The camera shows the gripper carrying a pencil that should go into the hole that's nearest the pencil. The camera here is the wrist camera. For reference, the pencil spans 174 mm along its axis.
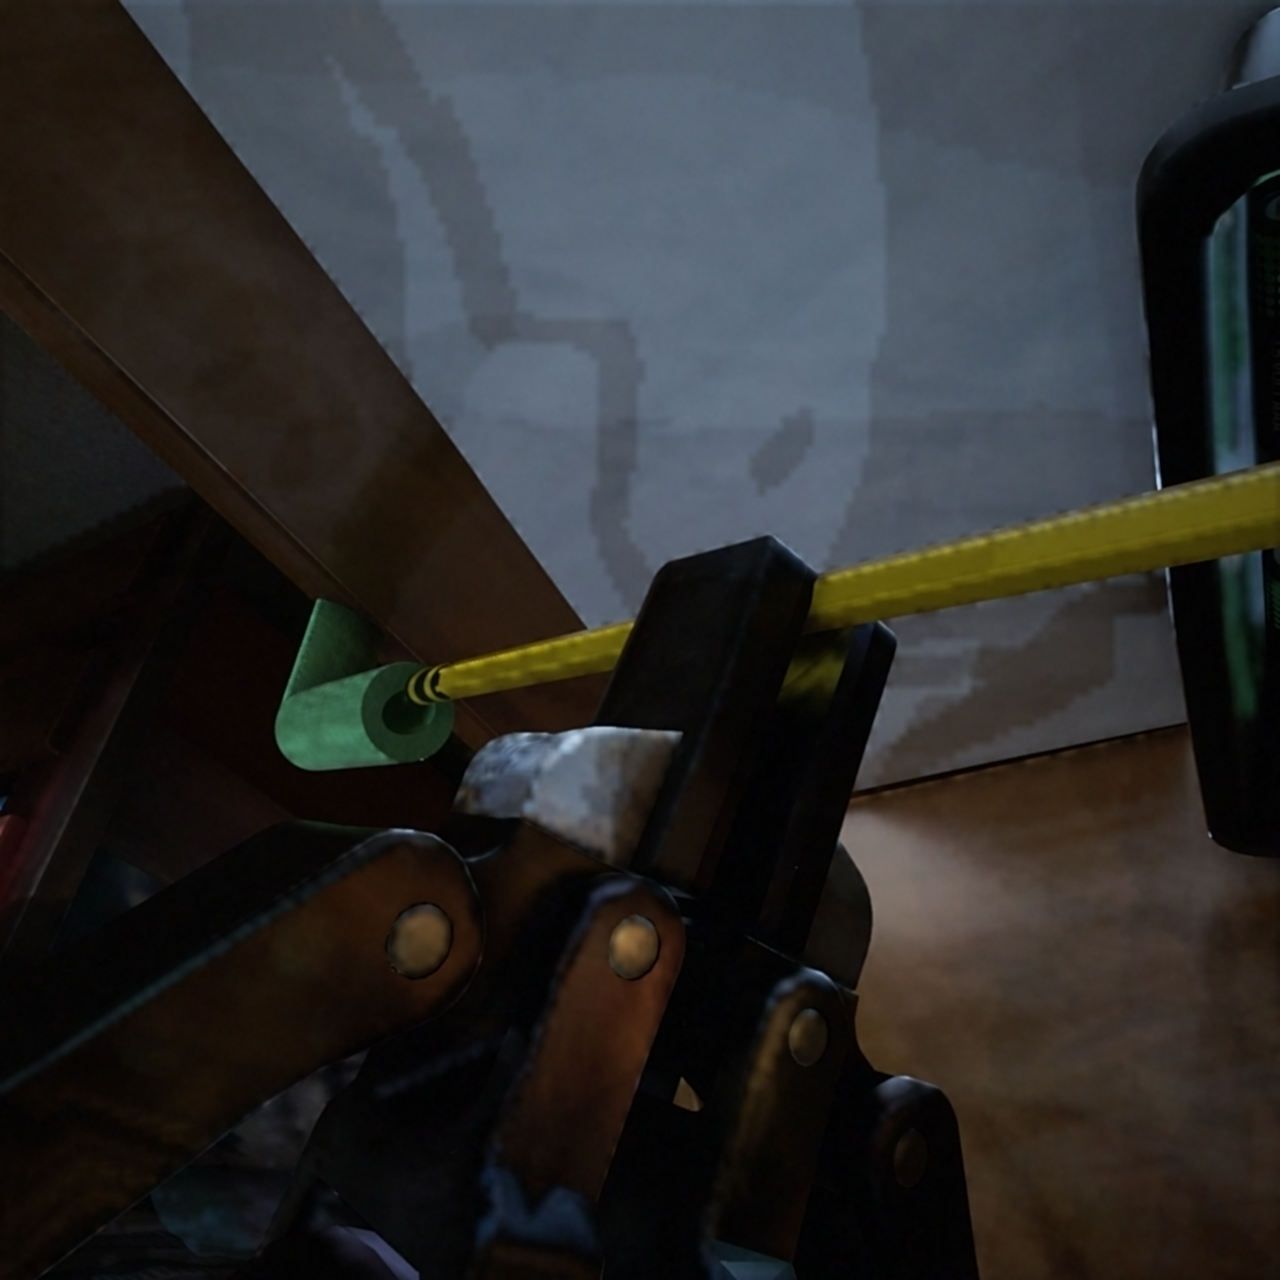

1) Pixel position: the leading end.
(422, 688)

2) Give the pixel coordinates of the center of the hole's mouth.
(409, 711)

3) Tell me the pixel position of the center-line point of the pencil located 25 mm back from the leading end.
(488, 674)

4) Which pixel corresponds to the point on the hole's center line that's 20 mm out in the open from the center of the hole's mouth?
(455, 703)

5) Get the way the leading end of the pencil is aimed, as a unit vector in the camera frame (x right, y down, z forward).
[-0.59, 0.13, 0.79]

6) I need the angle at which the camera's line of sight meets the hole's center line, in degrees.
23

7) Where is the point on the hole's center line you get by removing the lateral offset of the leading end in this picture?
(425, 708)

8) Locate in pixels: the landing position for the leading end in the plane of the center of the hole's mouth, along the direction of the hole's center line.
(406, 692)

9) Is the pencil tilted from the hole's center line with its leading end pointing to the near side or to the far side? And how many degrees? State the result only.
1 degree to the near side
